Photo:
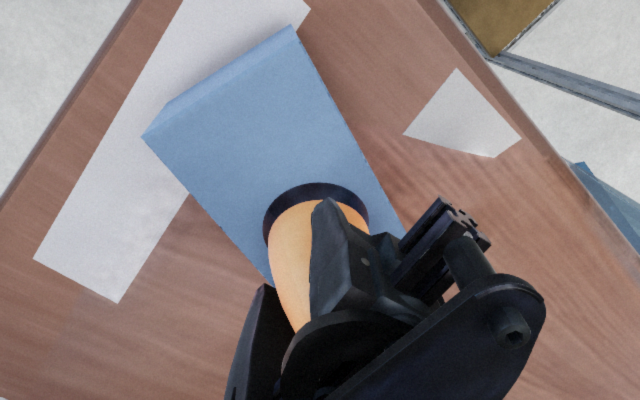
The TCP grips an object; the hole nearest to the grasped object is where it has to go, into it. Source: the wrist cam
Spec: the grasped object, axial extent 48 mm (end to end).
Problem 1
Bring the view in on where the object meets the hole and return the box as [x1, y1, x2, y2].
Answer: [190, 120, 390, 320]
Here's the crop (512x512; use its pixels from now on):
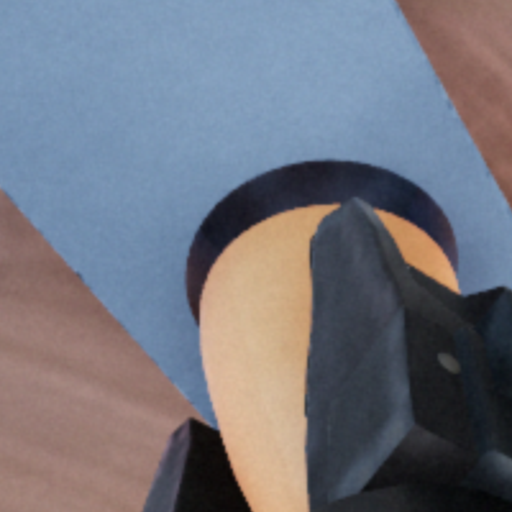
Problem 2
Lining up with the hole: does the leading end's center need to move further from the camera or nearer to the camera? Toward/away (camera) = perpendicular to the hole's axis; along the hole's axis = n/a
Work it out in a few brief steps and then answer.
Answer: Leading end at (329, 308), hole at (323, 279)
Gap along the axis ≈ 2.0 mm
Pushed straight in, it lands at (327, 300)
Its miss has a component of 21.4 px further from the camera
Scale that way ≈ 5.76 px/mm
Offset = 21.4 / 5.76 = 3.7 mm
So: nearer
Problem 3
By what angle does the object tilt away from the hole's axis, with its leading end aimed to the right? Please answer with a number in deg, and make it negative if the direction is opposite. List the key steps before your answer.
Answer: Leading end at (329, 308)
10 mm back along its center line: (336, 353)
If it were straight, that would be at (337, 352)
The difference has a component of 1.5 px to the left
At about 7.53 px/mm, that's 1.5 / 7.53 = 0.2 mm
Its rear end leans asin(0.2 / 10) = 1° that way, so its leading end points to the right
So: +1
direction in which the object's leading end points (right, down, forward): [-0.10, -0.51, 0.86]
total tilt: 1 degree
